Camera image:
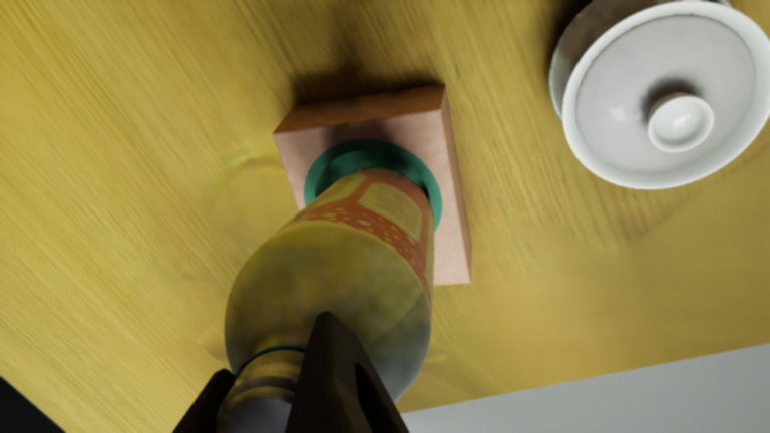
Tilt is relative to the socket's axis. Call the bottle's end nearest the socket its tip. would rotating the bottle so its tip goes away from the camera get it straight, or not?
no
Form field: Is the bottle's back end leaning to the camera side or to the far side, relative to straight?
The back end leans 21° to the camera side.
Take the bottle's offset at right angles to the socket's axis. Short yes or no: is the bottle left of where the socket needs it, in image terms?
No
